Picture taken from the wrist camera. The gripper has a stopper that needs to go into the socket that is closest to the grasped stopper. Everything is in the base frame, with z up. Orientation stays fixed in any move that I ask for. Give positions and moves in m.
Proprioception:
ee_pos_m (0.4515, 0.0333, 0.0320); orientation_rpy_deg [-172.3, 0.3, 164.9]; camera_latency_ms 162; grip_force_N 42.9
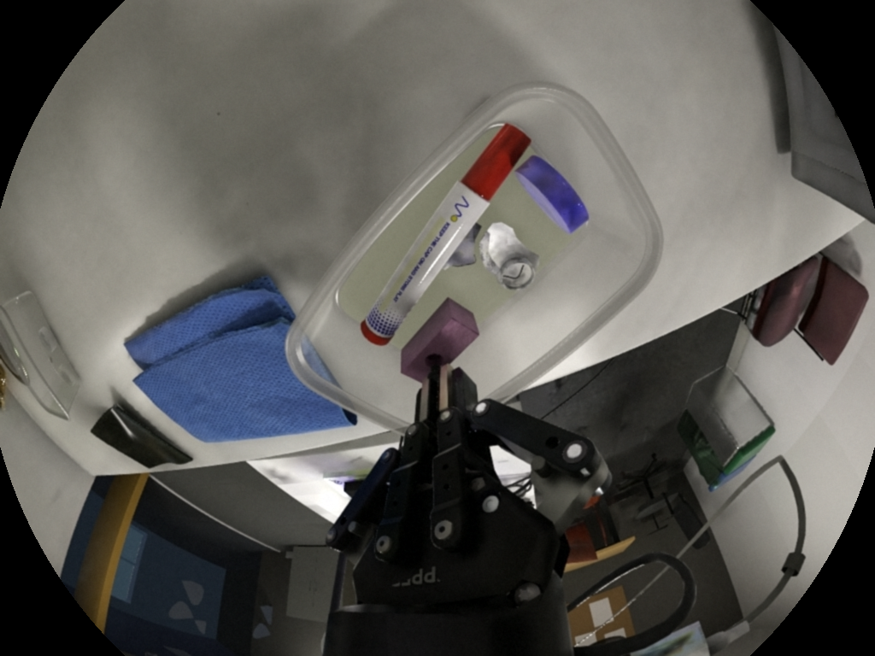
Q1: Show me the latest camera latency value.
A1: 162 ms
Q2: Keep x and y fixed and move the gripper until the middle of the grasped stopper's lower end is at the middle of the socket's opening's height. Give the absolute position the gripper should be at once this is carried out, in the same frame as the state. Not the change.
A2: (0.4515, 0.0333, 0.0300)
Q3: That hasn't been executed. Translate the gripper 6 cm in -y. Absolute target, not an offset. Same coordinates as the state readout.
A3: (0.4515, -0.0267, 0.0320)
